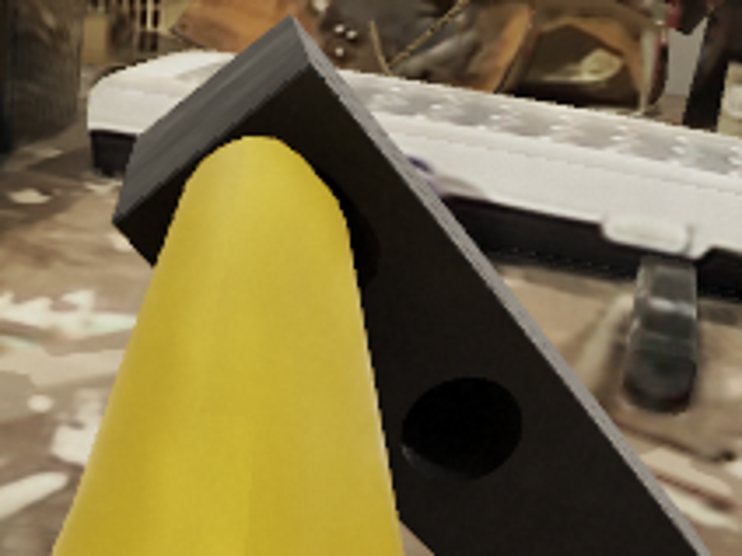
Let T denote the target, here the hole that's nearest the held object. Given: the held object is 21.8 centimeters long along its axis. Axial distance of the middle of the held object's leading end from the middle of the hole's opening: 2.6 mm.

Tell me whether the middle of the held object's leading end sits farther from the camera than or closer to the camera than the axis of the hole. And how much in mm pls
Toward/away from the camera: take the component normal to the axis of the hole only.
5.1 mm closer
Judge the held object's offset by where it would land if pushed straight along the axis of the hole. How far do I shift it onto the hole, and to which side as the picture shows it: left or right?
2.3 mm to the right
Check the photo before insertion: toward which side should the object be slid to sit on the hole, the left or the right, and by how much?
The right, 2.3 mm
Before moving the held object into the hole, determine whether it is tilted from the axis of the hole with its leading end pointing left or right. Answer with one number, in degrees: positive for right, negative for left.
+4
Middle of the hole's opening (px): (296, 244)
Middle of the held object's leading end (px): (266, 207)
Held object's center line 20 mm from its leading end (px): (258, 303)
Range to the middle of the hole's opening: 9.9 cm
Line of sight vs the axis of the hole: 22°
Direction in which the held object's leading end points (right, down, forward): [-0.06, -0.38, 0.92]
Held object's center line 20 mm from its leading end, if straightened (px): (277, 298)
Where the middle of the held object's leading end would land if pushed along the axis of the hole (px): (264, 198)
